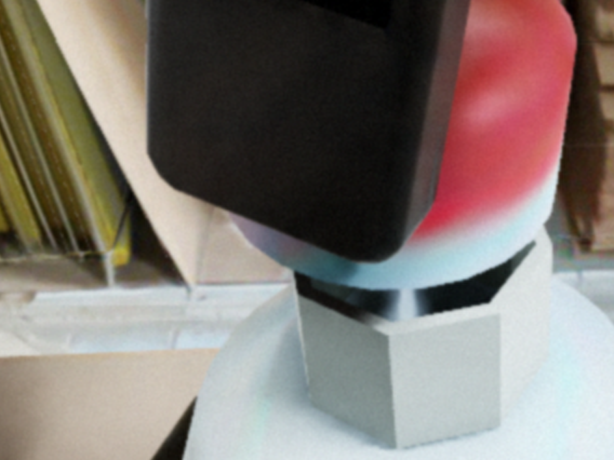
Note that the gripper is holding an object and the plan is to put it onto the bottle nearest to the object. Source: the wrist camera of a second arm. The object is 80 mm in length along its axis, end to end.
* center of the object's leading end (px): (392, 174)
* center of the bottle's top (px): (416, 232)
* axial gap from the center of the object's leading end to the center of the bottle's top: 6.4 mm
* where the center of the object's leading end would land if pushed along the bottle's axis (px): (396, 226)

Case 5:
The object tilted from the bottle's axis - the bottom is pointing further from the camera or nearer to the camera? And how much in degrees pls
2° nearer

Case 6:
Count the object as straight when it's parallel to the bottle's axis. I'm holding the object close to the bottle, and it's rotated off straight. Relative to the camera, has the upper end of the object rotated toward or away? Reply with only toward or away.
away

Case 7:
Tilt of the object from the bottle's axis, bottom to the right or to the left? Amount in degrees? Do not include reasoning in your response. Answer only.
6° left

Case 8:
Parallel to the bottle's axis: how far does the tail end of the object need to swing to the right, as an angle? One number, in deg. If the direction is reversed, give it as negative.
-6

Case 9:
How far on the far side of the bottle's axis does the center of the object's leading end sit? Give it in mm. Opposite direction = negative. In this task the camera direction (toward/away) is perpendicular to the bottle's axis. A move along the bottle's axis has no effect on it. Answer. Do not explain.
+1.0
